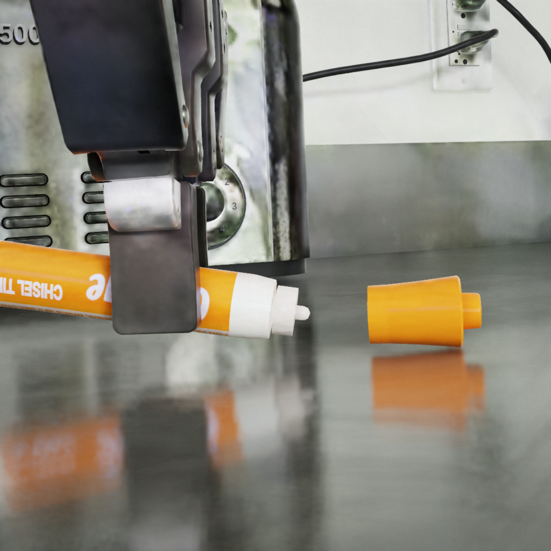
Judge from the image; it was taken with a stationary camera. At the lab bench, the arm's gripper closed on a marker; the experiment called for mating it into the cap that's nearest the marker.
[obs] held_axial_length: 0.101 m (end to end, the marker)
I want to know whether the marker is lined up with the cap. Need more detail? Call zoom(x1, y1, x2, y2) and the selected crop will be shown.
zoom(160, 180, 400, 420)
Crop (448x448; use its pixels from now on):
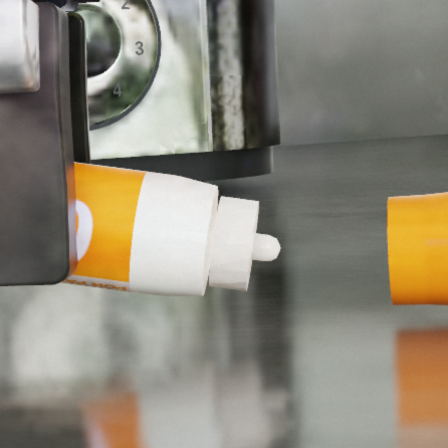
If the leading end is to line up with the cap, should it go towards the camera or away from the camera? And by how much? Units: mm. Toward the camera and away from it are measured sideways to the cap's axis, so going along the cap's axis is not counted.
Unclear from this view: somewhere between 2 mm towards and 9 mm away. A closer look or another angle would help.
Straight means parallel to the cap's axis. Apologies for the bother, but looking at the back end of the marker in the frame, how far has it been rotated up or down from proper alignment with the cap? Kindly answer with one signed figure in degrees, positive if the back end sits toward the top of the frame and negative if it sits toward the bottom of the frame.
+9.8°
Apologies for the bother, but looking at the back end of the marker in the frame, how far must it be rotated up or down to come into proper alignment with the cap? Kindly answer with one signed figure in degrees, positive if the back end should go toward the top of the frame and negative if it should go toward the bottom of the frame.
-9.8°
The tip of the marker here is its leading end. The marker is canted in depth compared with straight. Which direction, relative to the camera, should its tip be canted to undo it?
Toward the camera
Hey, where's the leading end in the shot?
(280, 249)
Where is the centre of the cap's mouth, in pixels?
(391, 250)
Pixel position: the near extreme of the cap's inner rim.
(388, 251)
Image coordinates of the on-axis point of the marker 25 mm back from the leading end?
(104, 226)
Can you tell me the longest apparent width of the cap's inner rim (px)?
97 px
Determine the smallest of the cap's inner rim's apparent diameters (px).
5 px
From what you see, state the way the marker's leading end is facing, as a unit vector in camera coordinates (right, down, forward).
[0.99, 0.13, -0.06]
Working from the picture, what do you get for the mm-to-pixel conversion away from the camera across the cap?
0.4
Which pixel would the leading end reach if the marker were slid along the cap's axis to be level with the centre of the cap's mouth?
(388, 245)
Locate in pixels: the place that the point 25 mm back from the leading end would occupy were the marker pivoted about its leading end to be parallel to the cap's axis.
(106, 256)
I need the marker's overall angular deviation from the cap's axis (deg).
11.5°
